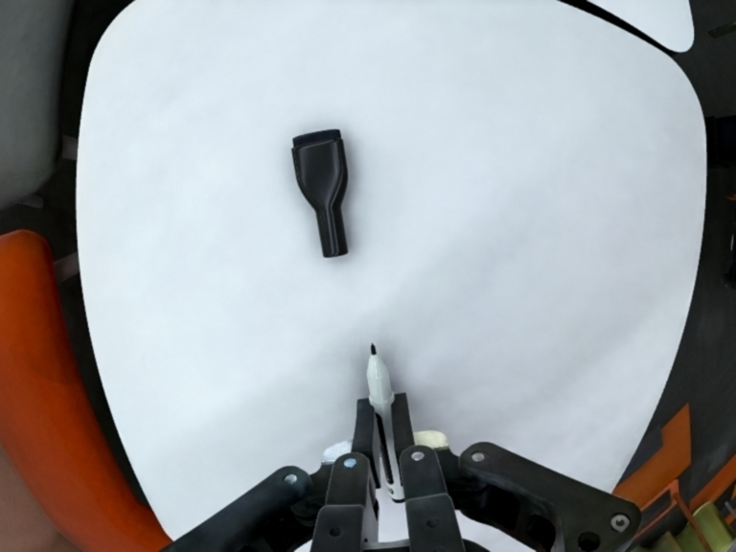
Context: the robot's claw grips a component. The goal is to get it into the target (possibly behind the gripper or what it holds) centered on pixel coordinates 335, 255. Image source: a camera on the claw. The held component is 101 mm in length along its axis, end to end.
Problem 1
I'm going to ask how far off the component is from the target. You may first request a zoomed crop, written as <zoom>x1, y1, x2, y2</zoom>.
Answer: <zoom>240, 170, 460, 390</zoom>
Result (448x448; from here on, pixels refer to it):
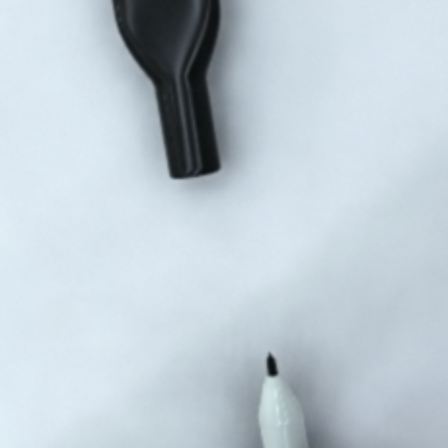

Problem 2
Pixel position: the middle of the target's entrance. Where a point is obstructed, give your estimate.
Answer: (195, 173)

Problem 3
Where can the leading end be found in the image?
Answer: (269, 351)

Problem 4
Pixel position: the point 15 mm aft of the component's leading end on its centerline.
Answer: (280, 416)

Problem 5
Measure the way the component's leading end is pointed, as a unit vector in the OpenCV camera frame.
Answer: [-0.16, -0.95, -0.28]

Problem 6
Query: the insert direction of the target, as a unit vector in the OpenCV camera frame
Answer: [-0.15, -0.96, -0.22]

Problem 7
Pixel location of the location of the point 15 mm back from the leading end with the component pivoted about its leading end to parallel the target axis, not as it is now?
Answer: (280, 419)

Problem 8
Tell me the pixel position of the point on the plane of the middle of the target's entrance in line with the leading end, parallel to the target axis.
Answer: (240, 174)

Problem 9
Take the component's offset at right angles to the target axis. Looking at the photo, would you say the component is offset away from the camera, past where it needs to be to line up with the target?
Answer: No

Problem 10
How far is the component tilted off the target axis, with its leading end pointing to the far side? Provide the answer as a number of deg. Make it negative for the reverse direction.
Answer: -4

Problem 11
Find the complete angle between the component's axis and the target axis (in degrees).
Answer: 4
